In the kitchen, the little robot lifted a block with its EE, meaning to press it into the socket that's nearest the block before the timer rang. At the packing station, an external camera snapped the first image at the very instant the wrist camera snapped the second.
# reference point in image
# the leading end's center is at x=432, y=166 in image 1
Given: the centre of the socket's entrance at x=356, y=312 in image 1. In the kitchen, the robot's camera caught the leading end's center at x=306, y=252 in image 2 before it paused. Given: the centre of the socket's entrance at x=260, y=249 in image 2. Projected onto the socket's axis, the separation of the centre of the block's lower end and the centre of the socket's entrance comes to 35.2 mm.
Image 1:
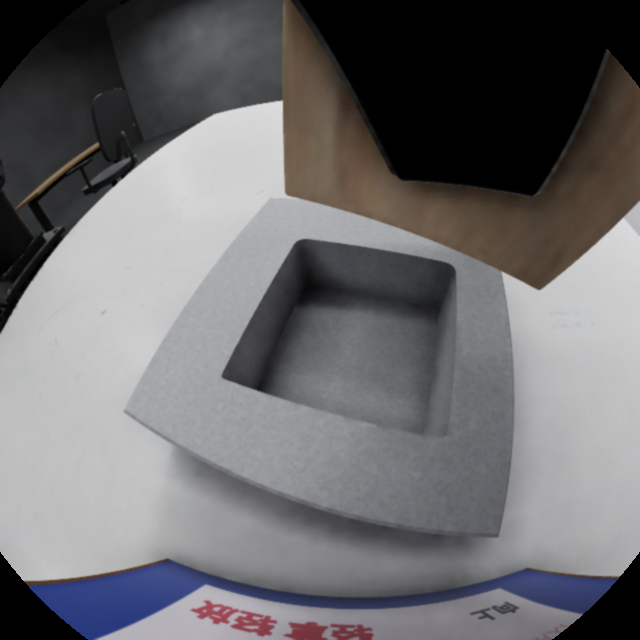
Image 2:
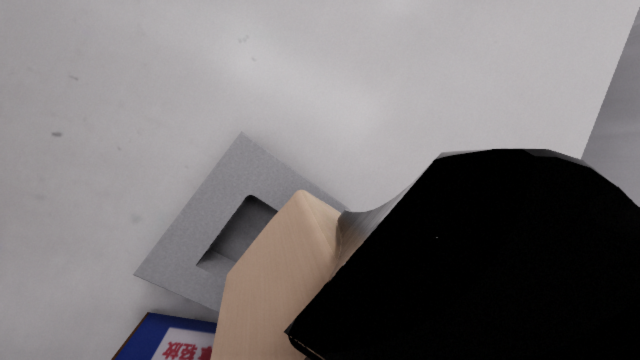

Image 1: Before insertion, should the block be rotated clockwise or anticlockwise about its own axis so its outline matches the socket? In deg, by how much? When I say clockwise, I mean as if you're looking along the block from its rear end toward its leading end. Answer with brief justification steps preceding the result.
Across its leading end, its midline runs from x=327, y=135 to x=522, y=209
Matched to the socket, that would run from x=327, y=135 to x=522, y=208
So it's rolled about 1° clockwise
So: Anticlockwise, 1 degree
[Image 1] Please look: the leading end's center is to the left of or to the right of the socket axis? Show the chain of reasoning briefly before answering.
Leading end at x=432, y=166, socket at x=356, y=312
Gap along the axis ≈ 35.2 mm
Pushed straight in, it lands at x=415, y=262
Its miss has a component of 50.9 px to the right
Scale that way ≈ 3.18 px/mm
Offset = 50.9 / 3.18 = 16.0 mm
So: Right
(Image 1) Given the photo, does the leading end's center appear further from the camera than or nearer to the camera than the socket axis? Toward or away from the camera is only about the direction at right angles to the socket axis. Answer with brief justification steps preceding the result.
Image 1: leading end at x=432, y=166, socket at x=356, y=312
Image 2: leading end at x=306, y=252, socket at x=260, y=249
Let g be the gap along the axis, d the offset away from image 1's camera, and s the offset to the right in image 1
s ≈ 16.0 mm
In image 1 it looks 39.5 mm out along the axis: 0.61 g + 0.78 d - 0.13 s = 39.5
In image 2 it looks -0.7 mm out along the axis: 0.43 g - 0.83 d + 0.35 s = -0.7
Solving: g = 35.2 mm, d = 25.8 mm
So: Further
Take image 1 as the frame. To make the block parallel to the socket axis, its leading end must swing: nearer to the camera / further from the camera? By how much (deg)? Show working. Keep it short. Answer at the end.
Leading end at x=432, y=166
10 mm back along its center line: x=445, y=135
If it were straight, that would be at x=437, y=131
The difference has a component of 1.7 px nearer to the camera
At about 1.03 px/mm, that's 1.7 / 1.03 = 1.7 mm
Its rear end leans asin(1.7 / 10) = 10° that way, so its leading end points further from the camera
So: Nearer, 10 degrees
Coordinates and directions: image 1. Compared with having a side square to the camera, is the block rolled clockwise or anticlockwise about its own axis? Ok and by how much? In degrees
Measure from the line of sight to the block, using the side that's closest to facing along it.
Anticlockwise, 9 degrees
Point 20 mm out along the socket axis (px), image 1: x=357, y=260
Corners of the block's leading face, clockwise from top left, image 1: x=352, y=103, x=506, y=161, x=539, y=293, x=283, y=197
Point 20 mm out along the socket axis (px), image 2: x=257, y=264
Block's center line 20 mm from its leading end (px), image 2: x=316, y=282
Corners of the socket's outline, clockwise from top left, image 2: x=249, y=192, x=316, y=235, x=270, y=302, x=195, y=265
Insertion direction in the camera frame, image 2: [-0.23, -0.09, 0.97]
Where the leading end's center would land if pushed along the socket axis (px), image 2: x=298, y=229
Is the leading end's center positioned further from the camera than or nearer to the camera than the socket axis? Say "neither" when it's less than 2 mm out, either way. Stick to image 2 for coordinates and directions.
Nearer
